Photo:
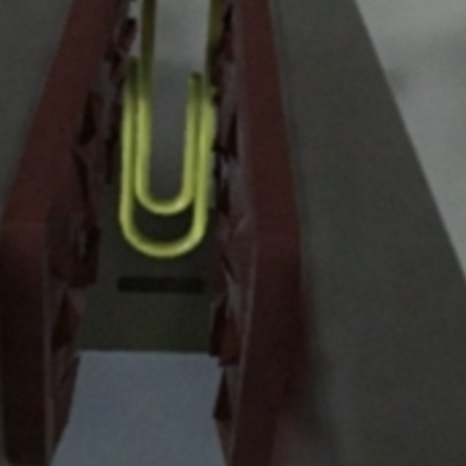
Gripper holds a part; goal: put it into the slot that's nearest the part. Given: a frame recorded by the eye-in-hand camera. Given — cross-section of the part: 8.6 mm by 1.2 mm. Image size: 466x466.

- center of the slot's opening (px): (162, 284)
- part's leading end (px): (161, 254)
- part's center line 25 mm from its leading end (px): (173, 38)
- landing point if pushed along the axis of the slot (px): (160, 269)
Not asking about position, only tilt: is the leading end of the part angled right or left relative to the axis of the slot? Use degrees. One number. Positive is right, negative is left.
0
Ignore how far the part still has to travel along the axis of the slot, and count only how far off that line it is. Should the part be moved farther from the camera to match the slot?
No
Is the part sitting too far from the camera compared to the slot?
Yes
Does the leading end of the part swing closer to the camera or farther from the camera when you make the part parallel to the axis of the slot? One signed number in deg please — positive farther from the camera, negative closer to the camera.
+4
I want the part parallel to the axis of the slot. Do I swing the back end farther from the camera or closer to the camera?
closer
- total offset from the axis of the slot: 2 mm
